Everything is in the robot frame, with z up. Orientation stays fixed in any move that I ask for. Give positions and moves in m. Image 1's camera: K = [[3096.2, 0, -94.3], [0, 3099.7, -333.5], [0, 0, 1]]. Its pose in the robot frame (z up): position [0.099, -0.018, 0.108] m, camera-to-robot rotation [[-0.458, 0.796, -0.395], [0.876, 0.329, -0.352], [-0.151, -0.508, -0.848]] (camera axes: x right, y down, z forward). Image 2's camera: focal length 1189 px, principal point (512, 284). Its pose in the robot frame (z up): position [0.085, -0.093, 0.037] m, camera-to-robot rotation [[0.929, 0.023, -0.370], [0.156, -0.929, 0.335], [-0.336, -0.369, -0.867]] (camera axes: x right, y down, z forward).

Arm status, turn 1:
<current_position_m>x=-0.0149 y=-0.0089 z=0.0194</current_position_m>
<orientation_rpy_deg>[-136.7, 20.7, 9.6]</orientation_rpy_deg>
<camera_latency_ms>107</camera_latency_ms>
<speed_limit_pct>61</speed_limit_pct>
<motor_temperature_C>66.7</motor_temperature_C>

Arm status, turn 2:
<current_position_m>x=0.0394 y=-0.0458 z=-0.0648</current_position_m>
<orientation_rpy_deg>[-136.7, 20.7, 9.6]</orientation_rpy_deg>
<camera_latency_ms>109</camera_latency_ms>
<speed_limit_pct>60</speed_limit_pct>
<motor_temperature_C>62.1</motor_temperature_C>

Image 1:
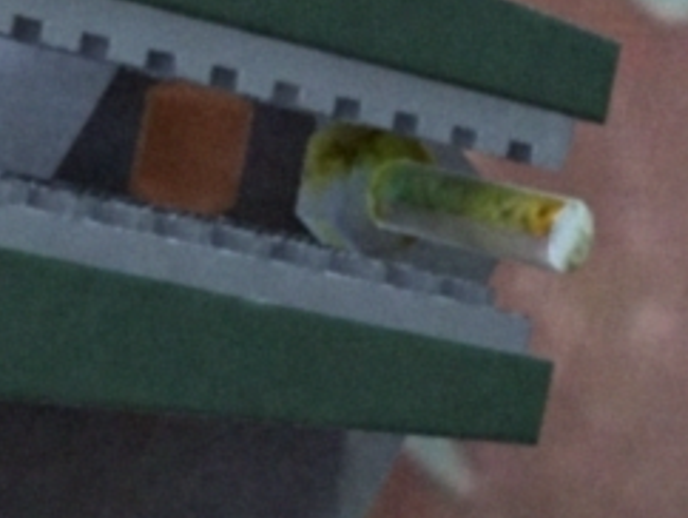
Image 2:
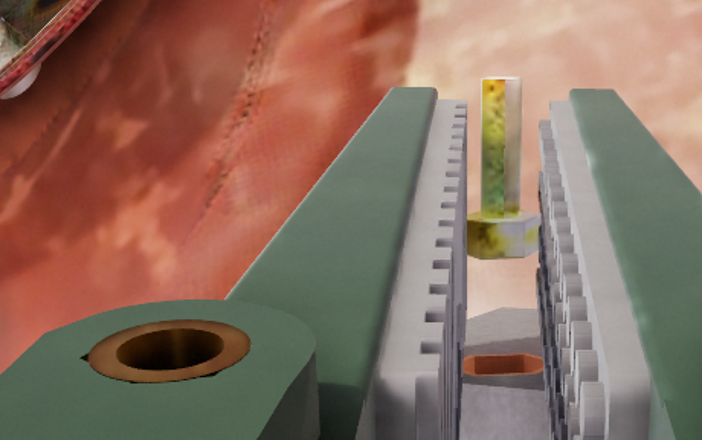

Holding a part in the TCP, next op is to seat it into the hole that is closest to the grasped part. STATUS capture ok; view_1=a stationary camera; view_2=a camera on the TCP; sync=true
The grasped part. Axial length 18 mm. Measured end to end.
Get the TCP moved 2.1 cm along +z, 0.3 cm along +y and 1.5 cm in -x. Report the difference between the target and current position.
x=-0.0150 y=0.0030 z=0.0210
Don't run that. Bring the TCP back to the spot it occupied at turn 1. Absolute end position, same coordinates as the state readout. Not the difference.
x=-0.0149 y=-0.0089 z=0.0194
